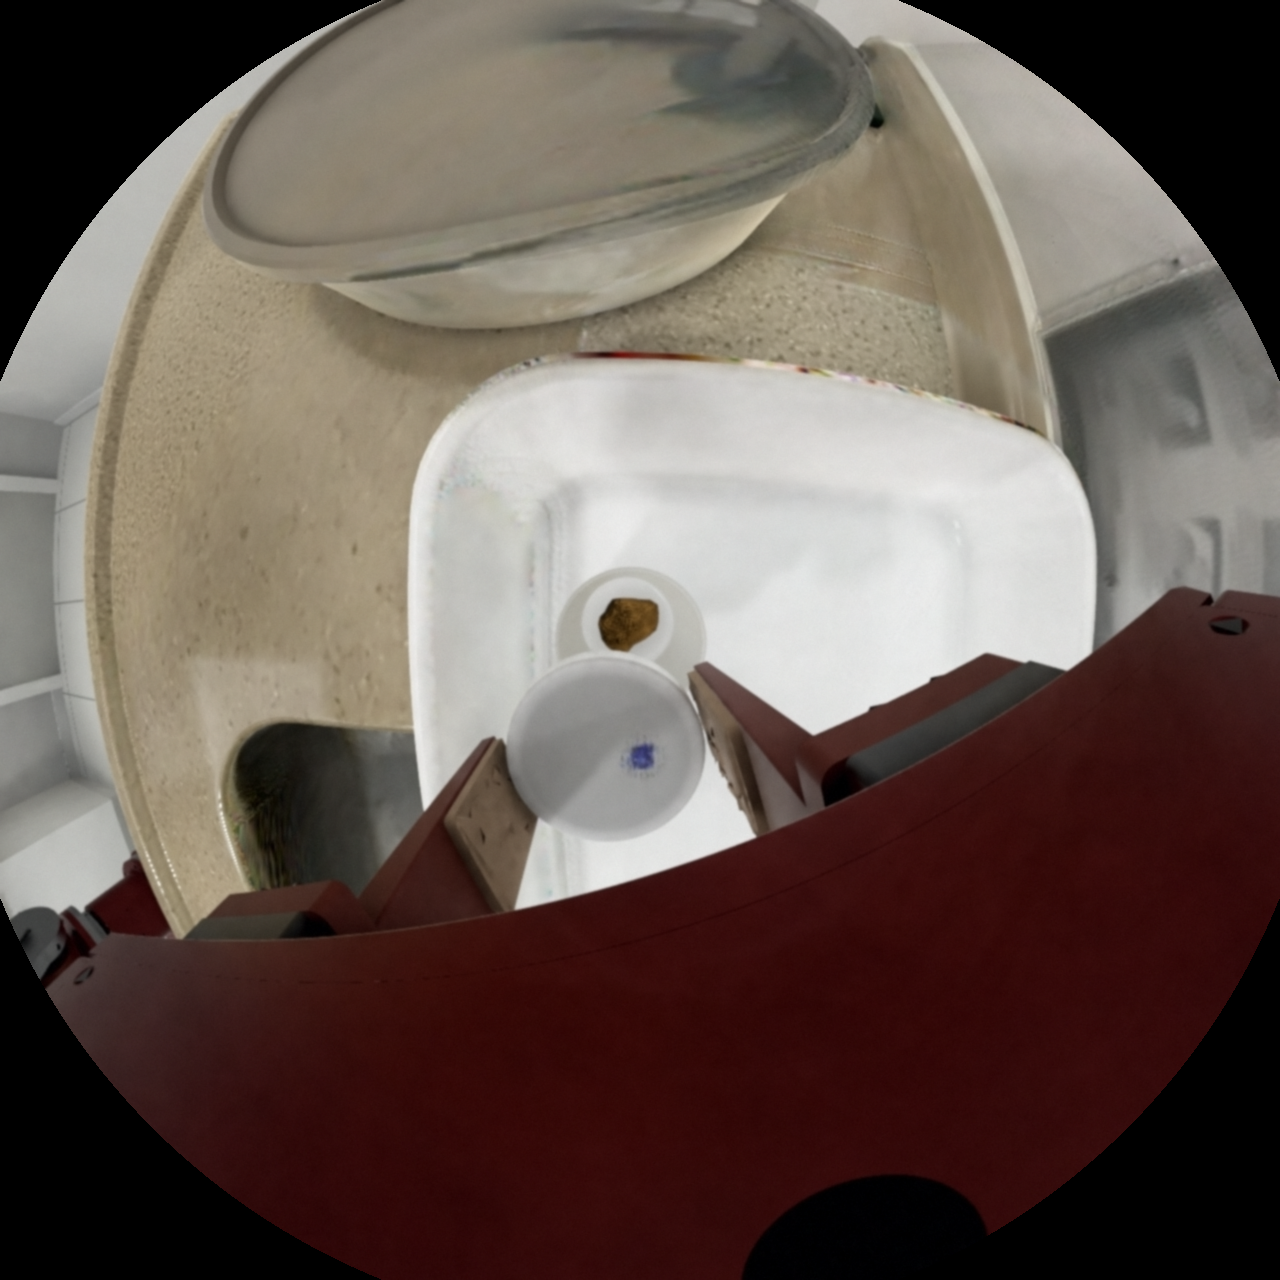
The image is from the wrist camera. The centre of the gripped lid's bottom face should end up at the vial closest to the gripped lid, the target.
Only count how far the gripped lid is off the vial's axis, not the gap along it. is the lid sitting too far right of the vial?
no
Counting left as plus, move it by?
-6.2 mm
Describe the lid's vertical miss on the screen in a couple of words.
Too far down
